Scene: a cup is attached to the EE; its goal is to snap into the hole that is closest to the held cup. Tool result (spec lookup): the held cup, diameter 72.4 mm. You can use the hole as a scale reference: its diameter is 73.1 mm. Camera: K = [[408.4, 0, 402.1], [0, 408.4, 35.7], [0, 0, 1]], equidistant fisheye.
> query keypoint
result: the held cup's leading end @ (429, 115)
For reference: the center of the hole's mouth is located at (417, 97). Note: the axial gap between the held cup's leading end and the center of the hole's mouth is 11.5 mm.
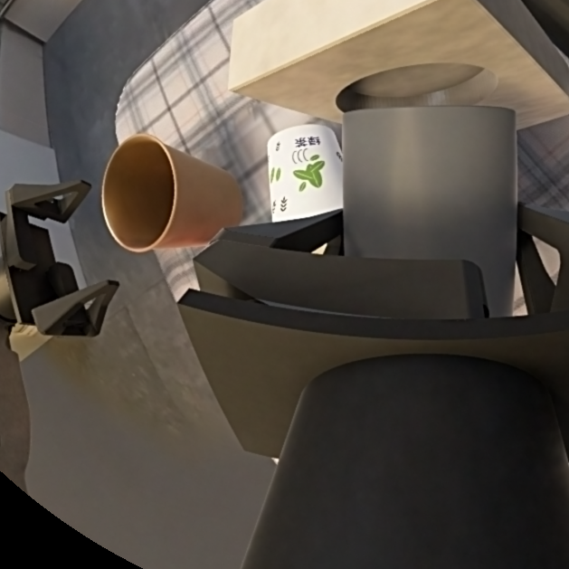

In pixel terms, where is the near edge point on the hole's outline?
(412, 65)
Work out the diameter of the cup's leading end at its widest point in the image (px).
173 px
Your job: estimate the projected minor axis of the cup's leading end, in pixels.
17 px
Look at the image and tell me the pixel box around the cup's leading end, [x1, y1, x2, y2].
[342, 105, 515, 122]
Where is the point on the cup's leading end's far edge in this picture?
(430, 122)
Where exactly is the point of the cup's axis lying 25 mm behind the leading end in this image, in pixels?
(429, 174)
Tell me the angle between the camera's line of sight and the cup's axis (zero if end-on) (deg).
85 degrees
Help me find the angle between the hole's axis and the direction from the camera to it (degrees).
71 degrees
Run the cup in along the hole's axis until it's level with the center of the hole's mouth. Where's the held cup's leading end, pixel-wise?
(425, 90)
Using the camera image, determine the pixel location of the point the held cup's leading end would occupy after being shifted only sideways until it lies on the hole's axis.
(420, 121)
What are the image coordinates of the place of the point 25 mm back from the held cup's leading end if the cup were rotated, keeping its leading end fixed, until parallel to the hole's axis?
(437, 173)
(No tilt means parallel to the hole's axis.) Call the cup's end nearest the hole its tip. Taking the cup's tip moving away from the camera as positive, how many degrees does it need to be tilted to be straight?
11°
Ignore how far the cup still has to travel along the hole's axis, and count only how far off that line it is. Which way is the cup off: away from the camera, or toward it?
toward
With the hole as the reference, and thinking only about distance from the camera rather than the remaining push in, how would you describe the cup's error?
Closer to the camera than the target
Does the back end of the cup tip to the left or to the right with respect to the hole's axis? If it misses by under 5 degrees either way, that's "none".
Left
